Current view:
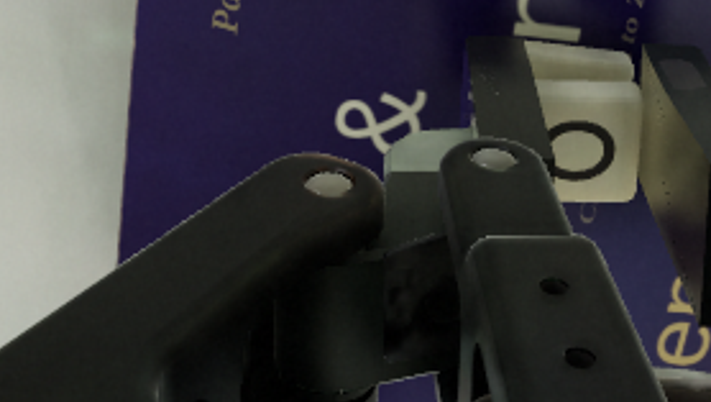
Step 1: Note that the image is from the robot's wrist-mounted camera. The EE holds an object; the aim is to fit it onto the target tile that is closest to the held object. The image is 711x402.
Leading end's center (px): (572, 133)
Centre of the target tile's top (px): (566, 112)
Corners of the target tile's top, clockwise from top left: (517, 51), (638, 65), (613, 170), (496, 157)
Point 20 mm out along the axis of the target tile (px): (589, 188)
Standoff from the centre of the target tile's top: 6.5 mm
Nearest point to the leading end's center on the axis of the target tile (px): (573, 135)
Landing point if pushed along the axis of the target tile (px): (566, 111)
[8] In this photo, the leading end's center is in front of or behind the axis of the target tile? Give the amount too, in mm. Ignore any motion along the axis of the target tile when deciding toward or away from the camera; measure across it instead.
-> 0.2 mm in front
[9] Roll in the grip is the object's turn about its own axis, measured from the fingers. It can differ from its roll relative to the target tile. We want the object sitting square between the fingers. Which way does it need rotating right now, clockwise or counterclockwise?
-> It needs rotating clockwise, by 2°.
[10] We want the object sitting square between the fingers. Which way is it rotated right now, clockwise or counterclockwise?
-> Right now it's rotated counterclockwise, by 2°.
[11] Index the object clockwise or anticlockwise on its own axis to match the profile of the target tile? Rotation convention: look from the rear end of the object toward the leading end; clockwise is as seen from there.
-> Clockwise
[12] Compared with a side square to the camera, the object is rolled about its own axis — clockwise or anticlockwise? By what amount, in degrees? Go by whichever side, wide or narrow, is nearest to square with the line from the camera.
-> 14° clockwise
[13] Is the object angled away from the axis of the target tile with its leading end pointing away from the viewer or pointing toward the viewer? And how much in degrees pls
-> 2° toward
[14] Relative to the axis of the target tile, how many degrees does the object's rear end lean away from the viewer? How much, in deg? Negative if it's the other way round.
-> 2
